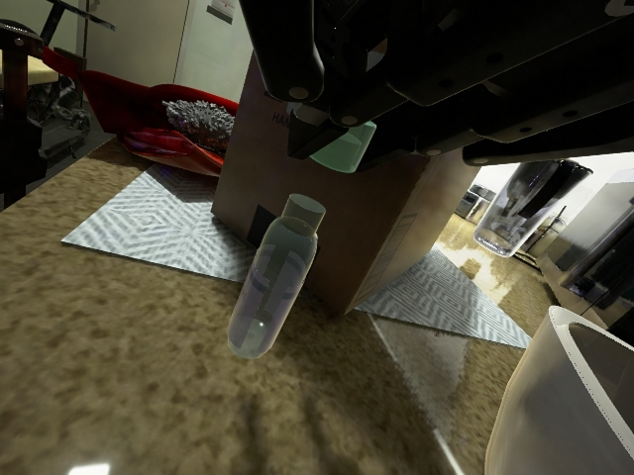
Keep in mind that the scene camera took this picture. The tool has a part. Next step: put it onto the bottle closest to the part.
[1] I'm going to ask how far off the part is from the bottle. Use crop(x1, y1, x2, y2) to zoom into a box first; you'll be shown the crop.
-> crop(220, 90, 370, 240)
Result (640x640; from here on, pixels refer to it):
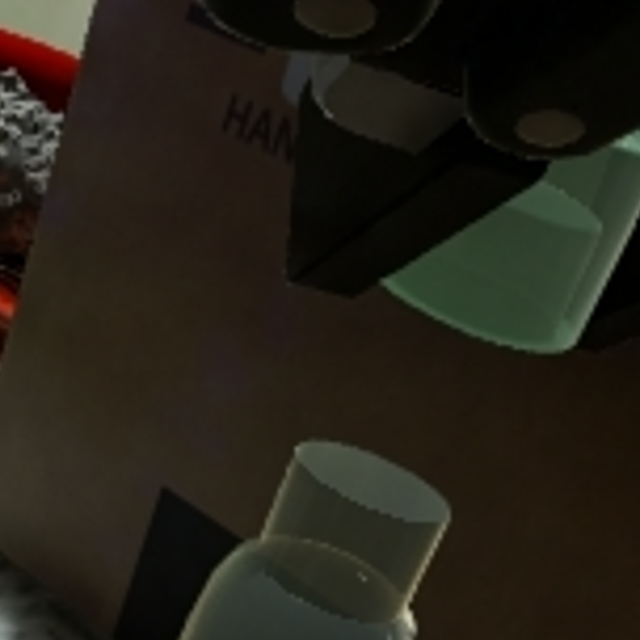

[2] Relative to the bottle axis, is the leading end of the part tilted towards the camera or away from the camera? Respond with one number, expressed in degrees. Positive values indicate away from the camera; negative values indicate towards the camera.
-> 8

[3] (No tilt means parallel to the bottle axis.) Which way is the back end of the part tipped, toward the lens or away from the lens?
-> Toward the lens

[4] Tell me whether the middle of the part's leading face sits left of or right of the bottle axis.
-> Right

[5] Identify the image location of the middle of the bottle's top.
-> [374, 480]

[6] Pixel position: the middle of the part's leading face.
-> [469, 297]

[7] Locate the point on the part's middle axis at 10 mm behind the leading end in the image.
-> [507, 205]

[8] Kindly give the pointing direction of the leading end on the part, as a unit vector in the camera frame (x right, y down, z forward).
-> [-0.36, 0.78, 0.51]

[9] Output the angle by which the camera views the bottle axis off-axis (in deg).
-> 73°

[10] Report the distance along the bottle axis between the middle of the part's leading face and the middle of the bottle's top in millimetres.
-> 23 mm

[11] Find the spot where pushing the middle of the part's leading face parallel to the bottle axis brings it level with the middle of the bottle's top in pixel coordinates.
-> [383, 488]
